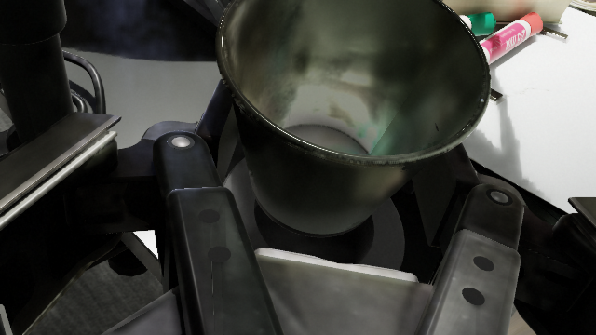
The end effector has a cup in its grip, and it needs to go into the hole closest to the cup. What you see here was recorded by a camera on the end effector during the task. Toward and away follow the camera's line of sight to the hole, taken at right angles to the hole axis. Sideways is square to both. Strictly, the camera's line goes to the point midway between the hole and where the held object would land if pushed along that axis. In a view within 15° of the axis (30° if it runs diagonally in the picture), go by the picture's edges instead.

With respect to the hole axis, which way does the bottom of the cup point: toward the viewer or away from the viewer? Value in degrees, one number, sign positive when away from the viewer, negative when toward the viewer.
10
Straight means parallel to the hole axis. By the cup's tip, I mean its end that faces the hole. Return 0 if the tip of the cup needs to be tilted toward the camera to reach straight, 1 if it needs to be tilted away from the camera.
0
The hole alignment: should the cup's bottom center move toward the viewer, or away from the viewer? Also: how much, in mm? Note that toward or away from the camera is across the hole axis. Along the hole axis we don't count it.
away, 12 mm
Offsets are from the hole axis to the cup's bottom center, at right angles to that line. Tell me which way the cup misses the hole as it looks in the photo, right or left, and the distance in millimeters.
Left, 7 millimeters
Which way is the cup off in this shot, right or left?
It's off to the left.
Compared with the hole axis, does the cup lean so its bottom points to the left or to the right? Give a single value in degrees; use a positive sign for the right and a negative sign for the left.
5
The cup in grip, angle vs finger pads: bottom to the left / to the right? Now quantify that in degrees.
0°
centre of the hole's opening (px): (315, 215)
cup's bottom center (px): (314, 179)
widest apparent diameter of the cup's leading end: 129 px
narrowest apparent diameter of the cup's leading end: 108 px
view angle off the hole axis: 39°
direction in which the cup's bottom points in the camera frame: [-0.13, 0.55, 0.83]
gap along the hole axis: 33 mm
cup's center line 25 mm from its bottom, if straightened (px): (338, 133)
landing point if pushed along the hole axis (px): (290, 228)
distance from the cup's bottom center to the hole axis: 14 mm
